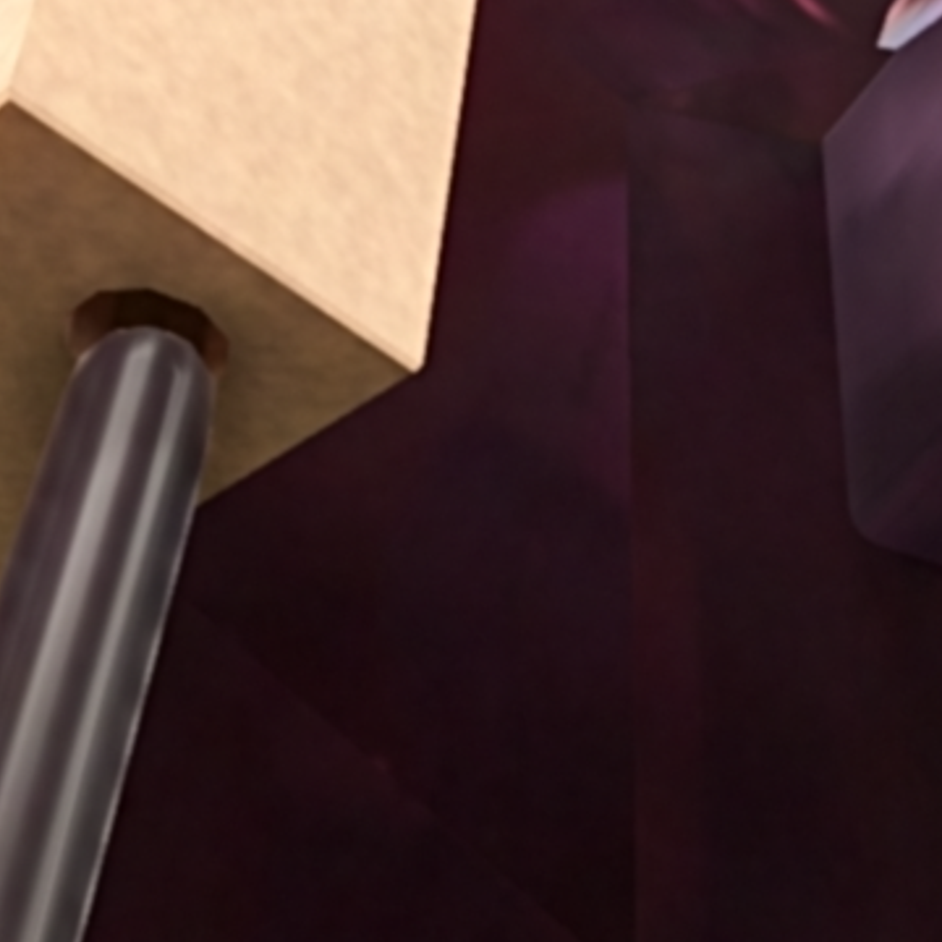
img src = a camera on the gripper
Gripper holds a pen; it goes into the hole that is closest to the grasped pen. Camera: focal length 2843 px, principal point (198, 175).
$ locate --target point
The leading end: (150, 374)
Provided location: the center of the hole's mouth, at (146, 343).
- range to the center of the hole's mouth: 16.7 cm
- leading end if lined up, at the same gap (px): (140, 371)
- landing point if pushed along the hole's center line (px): (156, 346)
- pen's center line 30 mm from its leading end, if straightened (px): (46, 826)
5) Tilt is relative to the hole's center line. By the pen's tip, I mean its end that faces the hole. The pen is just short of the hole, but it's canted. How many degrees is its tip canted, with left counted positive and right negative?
-2°
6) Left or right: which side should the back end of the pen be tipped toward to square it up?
Right
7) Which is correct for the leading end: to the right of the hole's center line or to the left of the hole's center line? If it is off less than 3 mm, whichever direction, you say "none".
none
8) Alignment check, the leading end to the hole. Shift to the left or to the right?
left
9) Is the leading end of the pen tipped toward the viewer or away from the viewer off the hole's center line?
away
